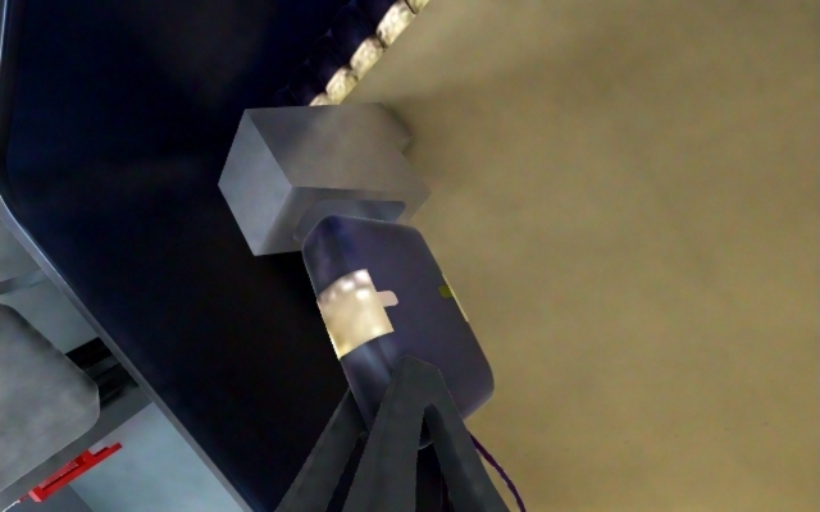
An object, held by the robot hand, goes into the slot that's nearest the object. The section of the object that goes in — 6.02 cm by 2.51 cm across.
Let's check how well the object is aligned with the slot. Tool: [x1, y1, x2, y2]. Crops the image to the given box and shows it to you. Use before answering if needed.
[270, 120, 530, 380]
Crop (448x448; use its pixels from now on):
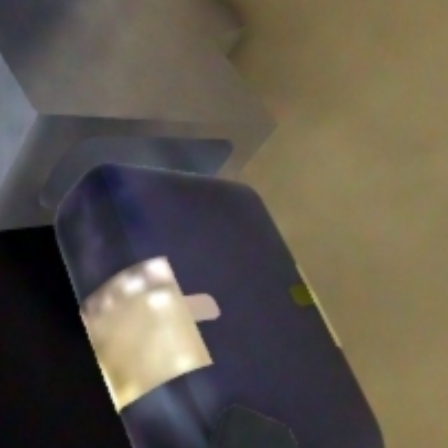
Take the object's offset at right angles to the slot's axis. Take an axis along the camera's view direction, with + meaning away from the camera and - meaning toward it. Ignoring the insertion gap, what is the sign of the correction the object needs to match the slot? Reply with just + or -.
+
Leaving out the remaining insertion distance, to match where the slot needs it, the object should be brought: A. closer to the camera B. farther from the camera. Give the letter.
B
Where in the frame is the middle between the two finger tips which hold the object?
(209, 440)
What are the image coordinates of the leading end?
(156, 185)
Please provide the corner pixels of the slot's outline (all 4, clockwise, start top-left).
(72, 135), (243, 139), (197, 196), (28, 211)
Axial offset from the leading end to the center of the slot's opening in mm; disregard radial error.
9.5 mm
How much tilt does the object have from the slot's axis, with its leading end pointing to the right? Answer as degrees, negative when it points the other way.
8.2
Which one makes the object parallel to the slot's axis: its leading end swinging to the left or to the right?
Left
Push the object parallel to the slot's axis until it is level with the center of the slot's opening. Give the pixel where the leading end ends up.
(138, 158)
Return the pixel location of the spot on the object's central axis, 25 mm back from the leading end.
(194, 269)
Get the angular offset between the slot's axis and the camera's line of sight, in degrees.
61.0
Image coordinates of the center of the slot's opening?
(146, 171)
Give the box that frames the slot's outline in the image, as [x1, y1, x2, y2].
[28, 135, 243, 211]
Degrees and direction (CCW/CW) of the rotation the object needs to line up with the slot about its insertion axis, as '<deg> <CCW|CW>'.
4.8 CCW
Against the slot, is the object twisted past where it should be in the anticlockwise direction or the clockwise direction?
clockwise
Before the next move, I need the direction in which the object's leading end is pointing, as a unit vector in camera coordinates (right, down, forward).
[-0.41, -0.84, 0.35]
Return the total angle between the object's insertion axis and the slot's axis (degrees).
8.3
